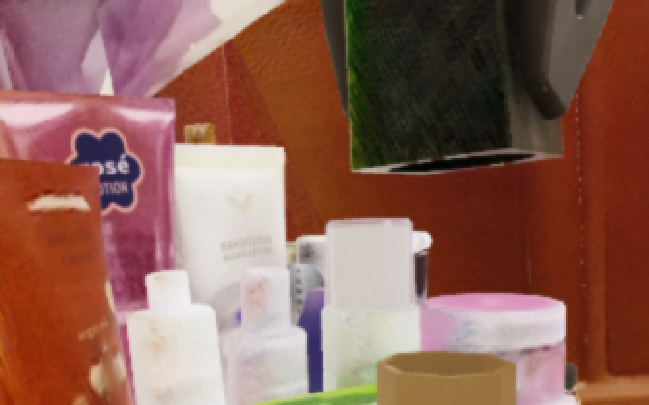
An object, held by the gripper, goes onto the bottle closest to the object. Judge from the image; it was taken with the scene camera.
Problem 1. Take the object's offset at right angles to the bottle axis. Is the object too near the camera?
No
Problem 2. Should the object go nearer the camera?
Yes
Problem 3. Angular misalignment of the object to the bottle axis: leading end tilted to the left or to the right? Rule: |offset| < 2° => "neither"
right
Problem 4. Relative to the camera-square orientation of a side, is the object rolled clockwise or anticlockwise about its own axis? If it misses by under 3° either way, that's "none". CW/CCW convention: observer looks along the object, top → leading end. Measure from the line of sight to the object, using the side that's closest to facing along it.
clockwise
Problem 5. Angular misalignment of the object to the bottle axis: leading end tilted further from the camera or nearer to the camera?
nearer
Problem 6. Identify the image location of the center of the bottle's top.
(444, 362)
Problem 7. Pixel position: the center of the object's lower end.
(459, 163)
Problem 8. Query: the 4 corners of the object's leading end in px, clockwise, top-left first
(346, 171), (507, 148), (567, 156), (424, 174)
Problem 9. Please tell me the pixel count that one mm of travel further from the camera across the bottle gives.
1.2
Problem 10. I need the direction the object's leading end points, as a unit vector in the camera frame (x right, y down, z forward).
[0.08, 0.99, 0.08]
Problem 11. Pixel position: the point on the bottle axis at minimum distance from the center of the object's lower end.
(444, 162)
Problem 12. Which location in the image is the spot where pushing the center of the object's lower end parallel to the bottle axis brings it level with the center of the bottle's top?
(459, 355)
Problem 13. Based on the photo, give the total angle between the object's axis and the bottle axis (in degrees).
4°
